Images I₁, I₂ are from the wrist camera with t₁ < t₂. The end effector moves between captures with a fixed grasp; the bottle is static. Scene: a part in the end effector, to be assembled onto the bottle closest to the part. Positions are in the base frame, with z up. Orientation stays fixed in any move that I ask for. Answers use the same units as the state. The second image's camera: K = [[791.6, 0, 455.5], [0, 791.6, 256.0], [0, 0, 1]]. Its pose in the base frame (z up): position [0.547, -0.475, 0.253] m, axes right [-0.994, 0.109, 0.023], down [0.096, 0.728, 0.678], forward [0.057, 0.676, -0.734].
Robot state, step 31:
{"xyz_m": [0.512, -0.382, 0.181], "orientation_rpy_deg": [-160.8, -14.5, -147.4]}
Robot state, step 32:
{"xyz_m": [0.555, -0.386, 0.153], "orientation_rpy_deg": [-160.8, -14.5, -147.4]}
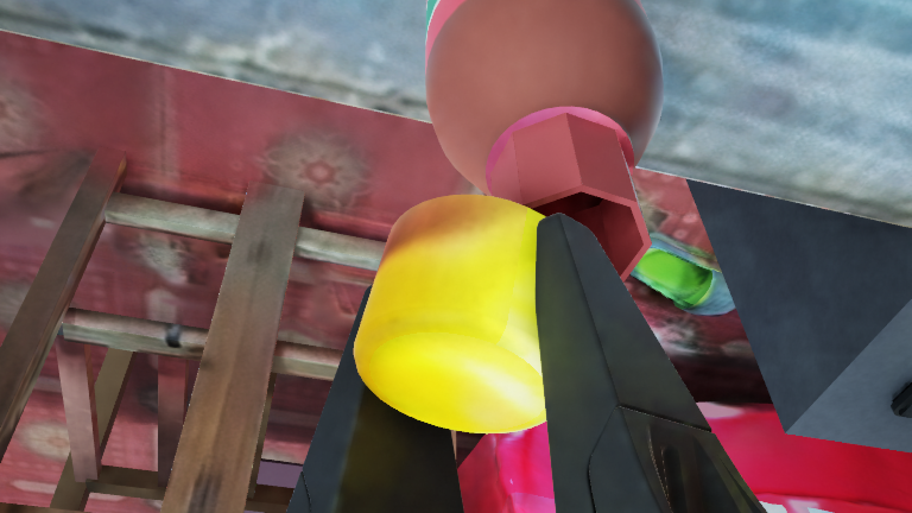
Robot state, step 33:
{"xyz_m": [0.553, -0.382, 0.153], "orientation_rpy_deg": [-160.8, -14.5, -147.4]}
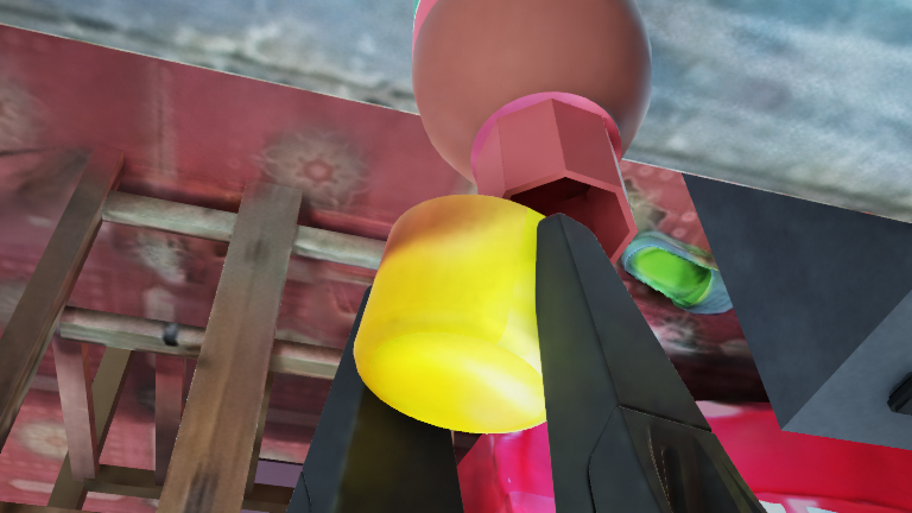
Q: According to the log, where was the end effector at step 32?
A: [0.555, -0.386, 0.153]
